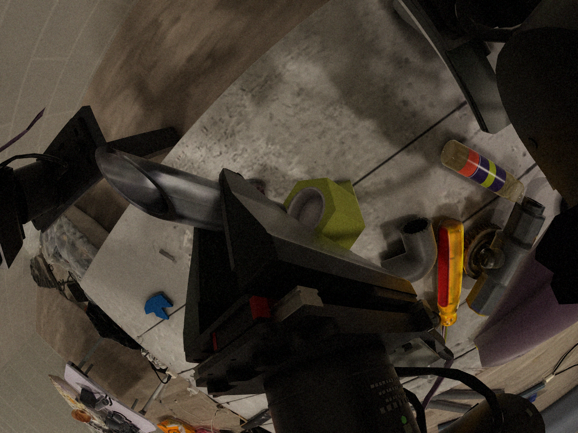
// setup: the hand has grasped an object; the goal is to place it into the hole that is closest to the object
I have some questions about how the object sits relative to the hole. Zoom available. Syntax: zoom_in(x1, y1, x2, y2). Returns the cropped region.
zoom_in(130, 110, 360, 340)
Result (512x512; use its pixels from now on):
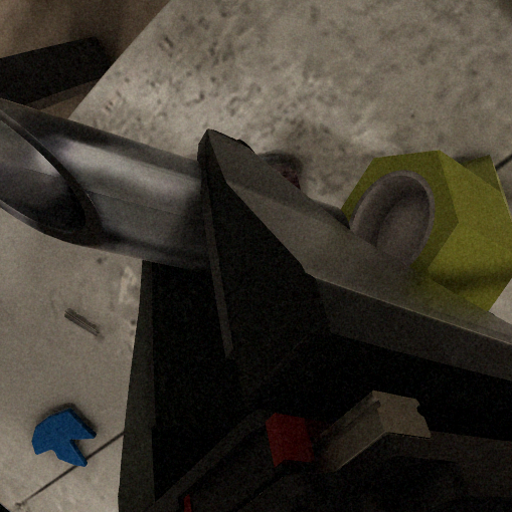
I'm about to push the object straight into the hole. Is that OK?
Not yet. Swing the object's back end 6° up in the image and 2° away from the camera, pivoting on its leading end. Move the object 14.1 mm up in the image and 15.4 mm towards the camera. Then guide it straight in.
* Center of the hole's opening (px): (388, 223)
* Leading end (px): (319, 248)
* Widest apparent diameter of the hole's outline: 104 px
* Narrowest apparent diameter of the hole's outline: 71 px
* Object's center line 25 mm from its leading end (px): (246, 229)
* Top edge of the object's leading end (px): (335, 205)
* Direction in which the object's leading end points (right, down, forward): [0.71, 0.21, 0.68]
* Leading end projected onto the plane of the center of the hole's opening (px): (334, 254)
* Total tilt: 6°
